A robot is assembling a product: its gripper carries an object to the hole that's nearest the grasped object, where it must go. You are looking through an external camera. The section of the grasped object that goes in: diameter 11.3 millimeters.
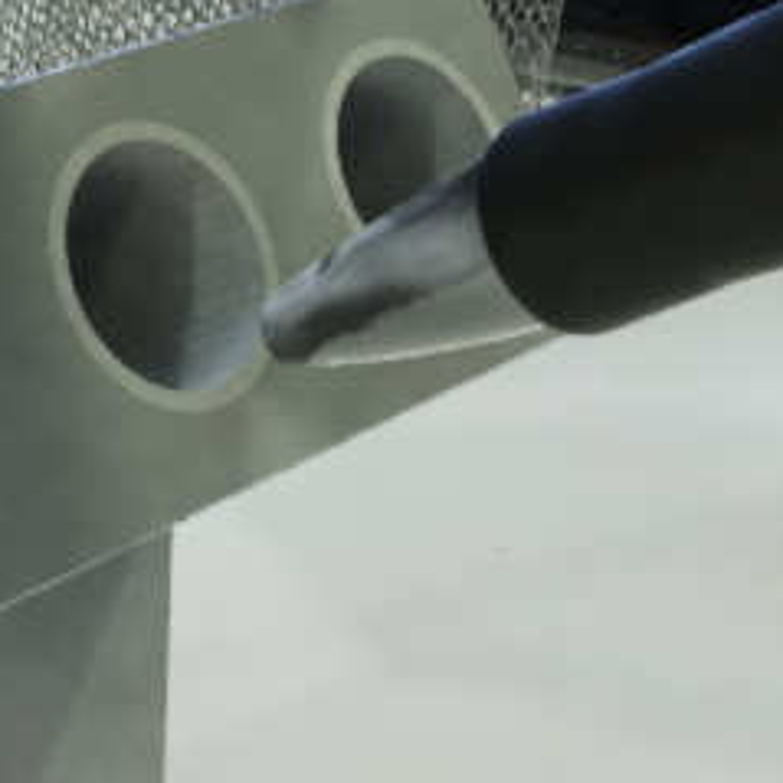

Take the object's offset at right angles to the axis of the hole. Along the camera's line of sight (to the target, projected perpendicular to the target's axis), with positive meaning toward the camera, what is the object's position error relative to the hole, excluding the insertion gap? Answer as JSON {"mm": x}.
{"mm": -1.5}
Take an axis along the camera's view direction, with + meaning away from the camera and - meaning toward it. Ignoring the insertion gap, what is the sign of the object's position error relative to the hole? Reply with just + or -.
+
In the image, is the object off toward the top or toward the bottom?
Bottom
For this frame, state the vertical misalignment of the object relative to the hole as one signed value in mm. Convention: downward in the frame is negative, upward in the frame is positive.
-5.7 mm
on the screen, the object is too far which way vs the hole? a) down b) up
a
